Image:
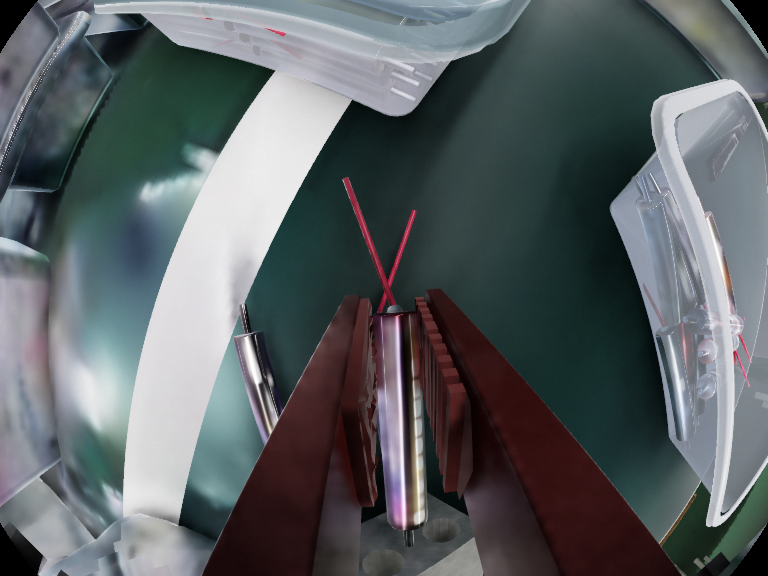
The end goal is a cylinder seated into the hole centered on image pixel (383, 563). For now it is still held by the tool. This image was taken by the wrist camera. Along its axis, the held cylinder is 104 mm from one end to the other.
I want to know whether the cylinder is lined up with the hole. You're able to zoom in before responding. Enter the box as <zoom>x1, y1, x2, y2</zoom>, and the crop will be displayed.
<zoom>280, 386, 470, 576</zoom>
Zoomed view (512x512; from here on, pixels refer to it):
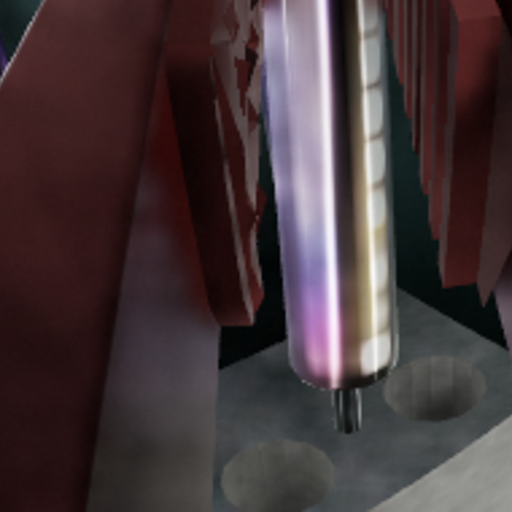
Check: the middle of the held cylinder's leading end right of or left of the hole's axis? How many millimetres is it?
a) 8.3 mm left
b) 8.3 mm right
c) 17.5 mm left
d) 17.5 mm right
b
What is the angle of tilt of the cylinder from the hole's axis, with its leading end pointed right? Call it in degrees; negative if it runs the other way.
-1
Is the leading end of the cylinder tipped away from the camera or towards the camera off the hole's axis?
Towards
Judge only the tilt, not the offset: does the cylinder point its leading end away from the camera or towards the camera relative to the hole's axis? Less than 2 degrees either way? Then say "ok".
Towards
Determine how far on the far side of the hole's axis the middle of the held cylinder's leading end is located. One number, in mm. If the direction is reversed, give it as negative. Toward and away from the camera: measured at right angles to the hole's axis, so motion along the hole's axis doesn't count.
2.1
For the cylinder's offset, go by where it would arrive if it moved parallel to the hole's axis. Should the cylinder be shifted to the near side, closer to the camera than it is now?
Yes
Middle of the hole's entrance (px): (277, 477)
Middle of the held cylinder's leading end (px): (347, 427)
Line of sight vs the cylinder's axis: 47 degrees
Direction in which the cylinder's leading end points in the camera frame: [0.07, 0.99, -0.08]
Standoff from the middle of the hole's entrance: 5.5 mm
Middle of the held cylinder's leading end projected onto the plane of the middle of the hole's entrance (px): (350, 456)
